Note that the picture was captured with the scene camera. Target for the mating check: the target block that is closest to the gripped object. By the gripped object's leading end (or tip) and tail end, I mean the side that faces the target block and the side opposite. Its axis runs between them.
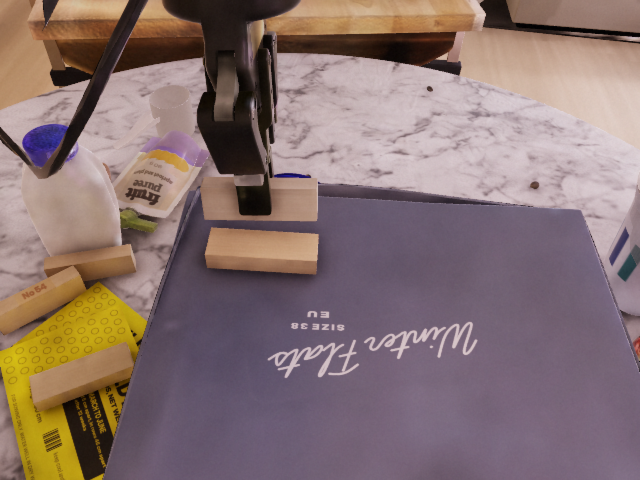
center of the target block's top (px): (262, 243)
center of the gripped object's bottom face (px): (261, 214)
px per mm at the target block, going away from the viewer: 1.1
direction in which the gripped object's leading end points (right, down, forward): [0.00, 0.80, 0.60]
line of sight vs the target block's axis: 41.5°
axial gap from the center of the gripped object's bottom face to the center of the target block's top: 15.6 mm
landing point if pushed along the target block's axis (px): (262, 230)

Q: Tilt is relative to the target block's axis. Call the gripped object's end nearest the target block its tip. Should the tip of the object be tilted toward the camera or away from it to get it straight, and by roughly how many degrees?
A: Away from the camera, 11.7°

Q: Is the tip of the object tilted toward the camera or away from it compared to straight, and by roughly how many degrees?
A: Toward the camera, 11.7°

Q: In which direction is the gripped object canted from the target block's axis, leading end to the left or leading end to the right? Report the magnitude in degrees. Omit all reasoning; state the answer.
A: right, 1.1°

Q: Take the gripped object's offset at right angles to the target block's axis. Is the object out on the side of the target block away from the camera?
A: Yes

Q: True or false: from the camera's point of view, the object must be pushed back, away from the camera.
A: False
